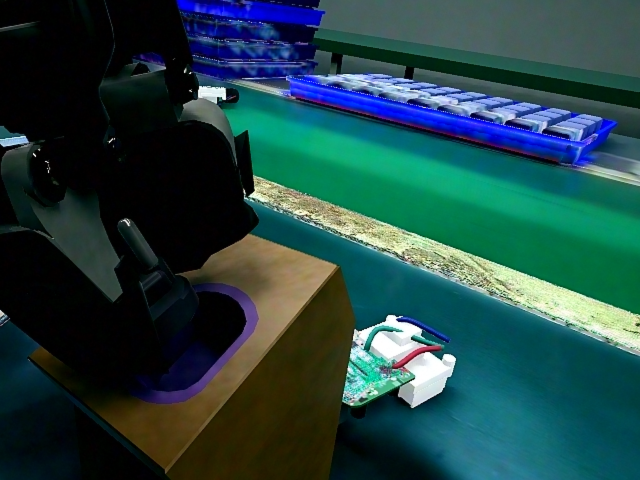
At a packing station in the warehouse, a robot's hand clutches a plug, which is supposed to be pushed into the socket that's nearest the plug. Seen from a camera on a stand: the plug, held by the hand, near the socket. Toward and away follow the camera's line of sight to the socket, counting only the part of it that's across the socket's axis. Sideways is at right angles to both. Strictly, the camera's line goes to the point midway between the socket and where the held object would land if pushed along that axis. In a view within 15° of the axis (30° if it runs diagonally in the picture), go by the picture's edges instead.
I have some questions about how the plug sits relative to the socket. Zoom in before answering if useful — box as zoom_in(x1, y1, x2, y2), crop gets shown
zoom_in(20, 210, 290, 480)
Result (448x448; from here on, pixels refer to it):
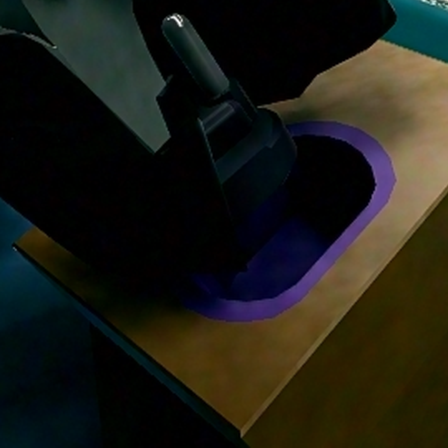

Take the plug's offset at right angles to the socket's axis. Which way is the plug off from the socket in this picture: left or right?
left

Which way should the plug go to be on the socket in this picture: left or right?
right

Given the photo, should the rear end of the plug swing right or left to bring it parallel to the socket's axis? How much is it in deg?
Right, 0.9°

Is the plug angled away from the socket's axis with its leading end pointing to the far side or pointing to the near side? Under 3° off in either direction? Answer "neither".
Near side

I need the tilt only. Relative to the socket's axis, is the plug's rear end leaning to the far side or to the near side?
Far side

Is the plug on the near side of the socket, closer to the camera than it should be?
No

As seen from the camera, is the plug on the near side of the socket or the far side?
far
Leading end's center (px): [217, 194]
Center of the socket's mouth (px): [278, 211]
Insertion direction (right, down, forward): [0.22, 0.73, 0.65]
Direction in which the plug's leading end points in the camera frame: [0.36, 0.80, 0.48]
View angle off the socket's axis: 46.0°
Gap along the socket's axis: 4 mm
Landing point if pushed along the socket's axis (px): [227, 209]
